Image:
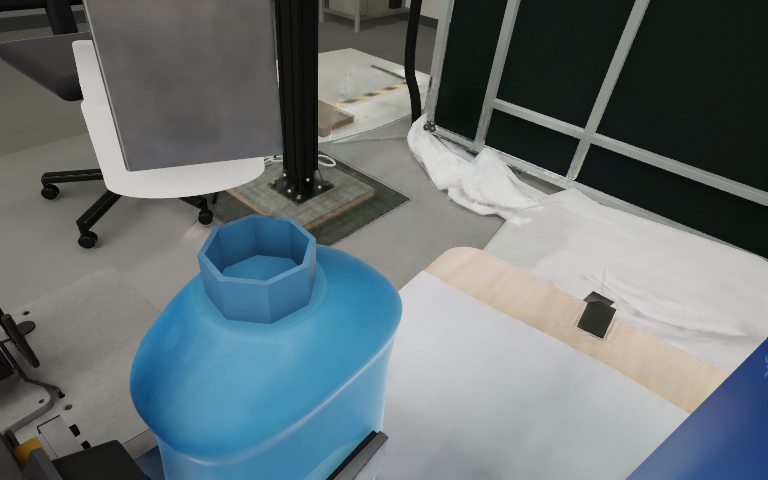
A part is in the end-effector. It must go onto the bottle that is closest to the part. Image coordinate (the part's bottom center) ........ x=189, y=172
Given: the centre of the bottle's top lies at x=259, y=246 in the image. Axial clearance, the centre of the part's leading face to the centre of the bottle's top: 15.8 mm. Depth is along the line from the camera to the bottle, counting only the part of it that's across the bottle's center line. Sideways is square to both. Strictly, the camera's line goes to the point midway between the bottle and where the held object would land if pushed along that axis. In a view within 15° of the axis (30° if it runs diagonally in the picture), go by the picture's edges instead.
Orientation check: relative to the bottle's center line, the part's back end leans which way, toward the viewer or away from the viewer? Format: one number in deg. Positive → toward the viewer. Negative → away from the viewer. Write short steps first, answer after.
Bottom at x=189, y=172
10 mm back along its center line: x=180, y=125
If it were straight, that would be at x=180, y=129
The difference has a component of 4.8 px away from the viewer
At about 2.07 px/mm, that's 4.8 / 2.07 = 2.3 mm
Its back end leans asin(2.3 / 10) = 13° that way, so its bottom points toward the viewer
Answer: -13
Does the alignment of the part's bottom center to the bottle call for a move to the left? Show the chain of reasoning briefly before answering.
Bottom at x=189, y=172, bottle at x=259, y=246
Gap along the axis ≈ 15.8 mm
Pushed straight on, it lands at x=201, y=231
Its miss has a component of 55.0 px to the left
Scale that way ≈ 4.5 px/mm
Offset = 55.0 / 4.5 = 12.2 mm
Answer: no
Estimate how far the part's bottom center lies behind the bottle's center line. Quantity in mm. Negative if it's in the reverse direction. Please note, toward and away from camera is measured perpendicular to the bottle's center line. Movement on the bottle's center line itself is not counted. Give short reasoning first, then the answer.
Bottom at x=189, y=172, bottle at x=259, y=246
Gap along the axis ≈ 15.8 mm
Pushed straight on, it lands at x=201, y=231
Its miss has a component of 22.8 px away from the viewer
Scale that way ≈ 2.59 px/mm
Offset = 22.8 / 2.59 = 8.8 mm
Answer: 8.8
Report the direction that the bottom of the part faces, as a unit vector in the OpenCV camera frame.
[0.00, 0.90, 0.43]
